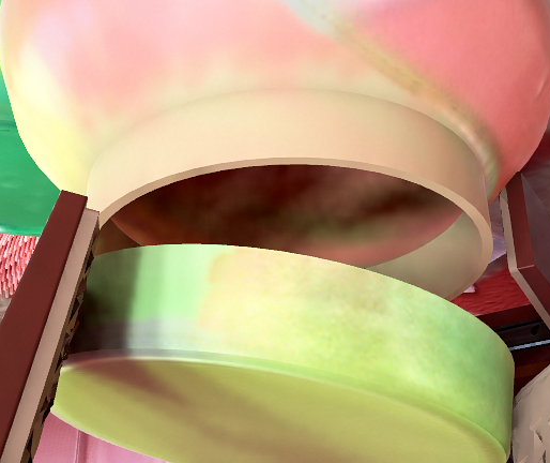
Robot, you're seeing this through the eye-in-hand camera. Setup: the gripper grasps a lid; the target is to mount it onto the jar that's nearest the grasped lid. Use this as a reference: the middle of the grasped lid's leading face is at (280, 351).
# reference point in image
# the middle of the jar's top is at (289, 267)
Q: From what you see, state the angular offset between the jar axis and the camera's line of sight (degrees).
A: 65 deg
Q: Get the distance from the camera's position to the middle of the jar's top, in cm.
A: 16.5 cm
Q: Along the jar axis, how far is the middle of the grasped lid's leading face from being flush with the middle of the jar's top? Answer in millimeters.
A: 17 mm
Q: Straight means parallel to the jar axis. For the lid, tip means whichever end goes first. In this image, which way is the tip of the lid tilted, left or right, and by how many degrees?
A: Right, 10 degrees
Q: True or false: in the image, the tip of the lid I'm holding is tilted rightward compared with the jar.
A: True
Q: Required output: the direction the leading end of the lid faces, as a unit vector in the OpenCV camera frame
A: [0.14, -0.88, 0.46]
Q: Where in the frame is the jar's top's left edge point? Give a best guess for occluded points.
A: (83, 271)
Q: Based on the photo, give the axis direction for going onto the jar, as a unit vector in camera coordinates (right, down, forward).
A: [-0.04, -0.88, 0.47]
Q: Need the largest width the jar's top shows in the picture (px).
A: 413 px
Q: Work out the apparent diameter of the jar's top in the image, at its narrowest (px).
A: 182 px
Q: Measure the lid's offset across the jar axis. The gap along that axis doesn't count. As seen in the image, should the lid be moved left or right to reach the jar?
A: Right
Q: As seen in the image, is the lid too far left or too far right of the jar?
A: Too far left
